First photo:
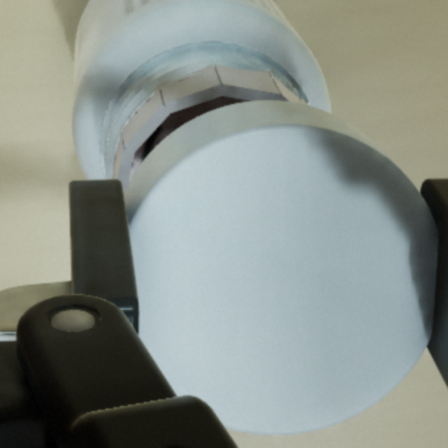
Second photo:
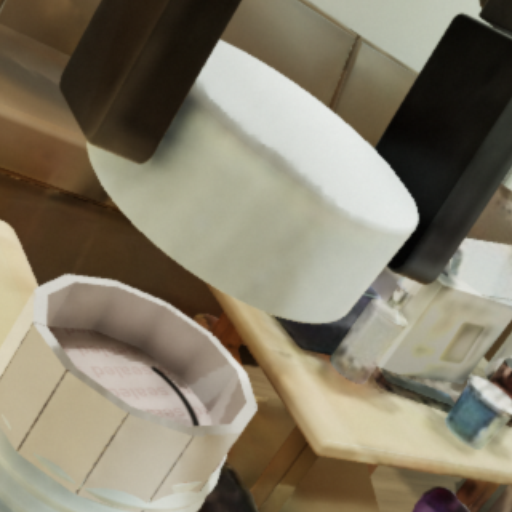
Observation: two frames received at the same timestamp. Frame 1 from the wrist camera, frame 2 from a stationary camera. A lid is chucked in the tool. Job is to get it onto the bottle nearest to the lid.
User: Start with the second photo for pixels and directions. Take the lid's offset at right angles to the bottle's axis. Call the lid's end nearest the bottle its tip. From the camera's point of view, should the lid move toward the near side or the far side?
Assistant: Toward the far side.
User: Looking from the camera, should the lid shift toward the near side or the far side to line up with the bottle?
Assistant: Far side
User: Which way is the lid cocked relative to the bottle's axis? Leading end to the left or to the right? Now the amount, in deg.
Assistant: Left, 3°
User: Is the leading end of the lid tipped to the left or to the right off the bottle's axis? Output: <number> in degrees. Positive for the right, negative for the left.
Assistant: -3
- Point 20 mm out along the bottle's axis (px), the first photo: [243, 241]
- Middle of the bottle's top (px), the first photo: [227, 193]
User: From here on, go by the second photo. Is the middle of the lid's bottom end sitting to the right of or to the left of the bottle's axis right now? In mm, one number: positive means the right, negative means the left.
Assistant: -1
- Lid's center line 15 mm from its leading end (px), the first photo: [279, 281]
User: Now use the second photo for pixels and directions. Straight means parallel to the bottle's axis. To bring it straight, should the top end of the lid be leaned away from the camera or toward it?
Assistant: Lean it 5 degrees away from the camera.
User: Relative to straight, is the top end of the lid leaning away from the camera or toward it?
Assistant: It leans 5 degrees toward the camera.
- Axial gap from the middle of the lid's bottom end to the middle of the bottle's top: 25 mm
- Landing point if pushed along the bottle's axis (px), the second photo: [140, 352]
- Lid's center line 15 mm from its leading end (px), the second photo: [287, 133]
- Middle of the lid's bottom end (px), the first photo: [262, 247]
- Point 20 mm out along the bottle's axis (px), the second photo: [217, 245]
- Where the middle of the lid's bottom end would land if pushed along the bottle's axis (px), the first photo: [240, 185]
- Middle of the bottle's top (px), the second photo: [150, 350]
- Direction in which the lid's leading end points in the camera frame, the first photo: [0.01, -0.21, 0.98]
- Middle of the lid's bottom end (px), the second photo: [227, 215]
